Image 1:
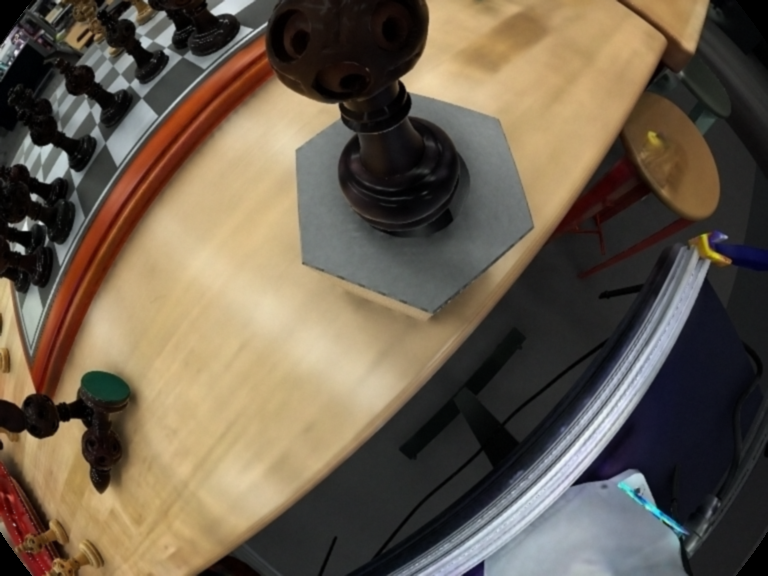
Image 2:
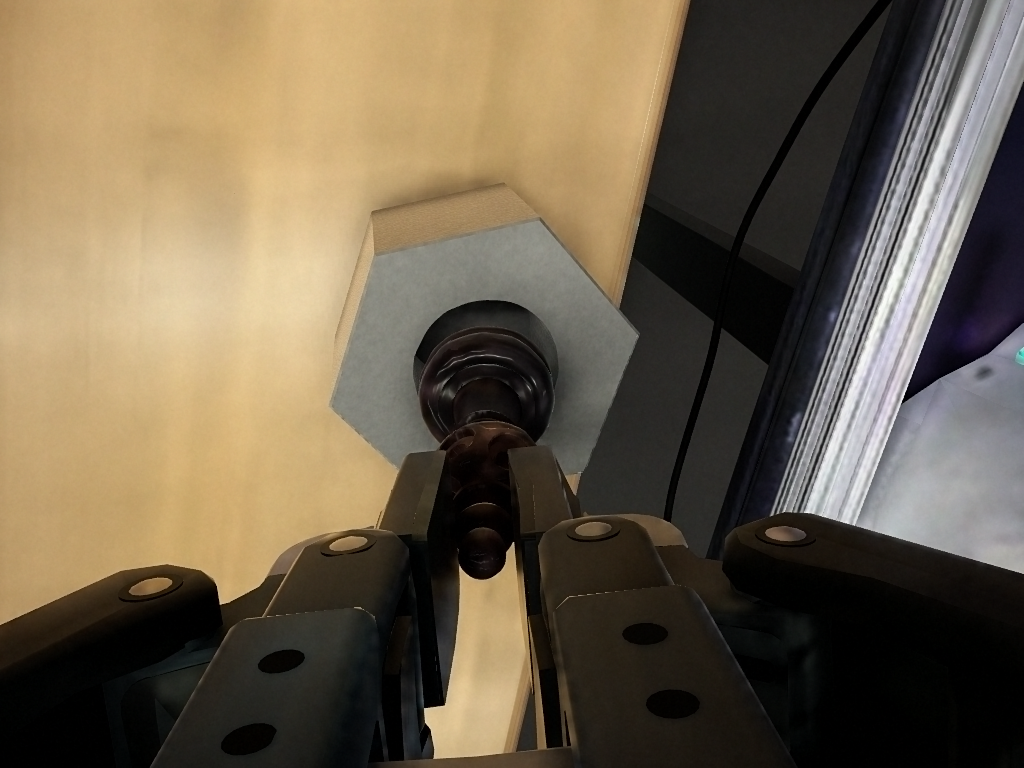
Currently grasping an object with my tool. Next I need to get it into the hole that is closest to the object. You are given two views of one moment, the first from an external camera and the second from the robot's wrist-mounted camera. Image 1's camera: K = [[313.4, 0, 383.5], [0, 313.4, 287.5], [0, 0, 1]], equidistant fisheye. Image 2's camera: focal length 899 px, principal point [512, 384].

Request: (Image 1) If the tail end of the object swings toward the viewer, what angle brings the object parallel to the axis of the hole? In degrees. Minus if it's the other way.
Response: +3.5
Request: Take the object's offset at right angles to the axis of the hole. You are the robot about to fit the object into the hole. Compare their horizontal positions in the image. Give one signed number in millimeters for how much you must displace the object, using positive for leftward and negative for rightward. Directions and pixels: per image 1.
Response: -1.7 mm
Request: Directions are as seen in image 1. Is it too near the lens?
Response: Yes
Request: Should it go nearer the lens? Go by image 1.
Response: No
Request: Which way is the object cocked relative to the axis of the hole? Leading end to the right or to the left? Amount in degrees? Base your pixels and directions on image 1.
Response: 7.0° right
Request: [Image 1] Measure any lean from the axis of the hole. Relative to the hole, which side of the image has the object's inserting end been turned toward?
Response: Right
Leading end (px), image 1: [401, 179]
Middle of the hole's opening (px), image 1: [408, 179]
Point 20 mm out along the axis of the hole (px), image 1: [406, 134]
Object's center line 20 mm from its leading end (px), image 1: [384, 128]
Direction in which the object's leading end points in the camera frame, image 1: [0.22, 0.19, 0.96]
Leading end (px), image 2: [486, 386]
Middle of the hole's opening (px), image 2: [486, 370]
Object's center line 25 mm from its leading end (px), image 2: [486, 435]
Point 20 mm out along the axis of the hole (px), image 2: [500, 404]
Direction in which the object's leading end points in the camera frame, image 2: [-0.02, -0.37, 0.93]
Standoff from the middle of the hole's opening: 3.3 mm
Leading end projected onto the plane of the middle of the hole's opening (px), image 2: [484, 380]
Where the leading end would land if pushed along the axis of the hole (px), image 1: [402, 185]
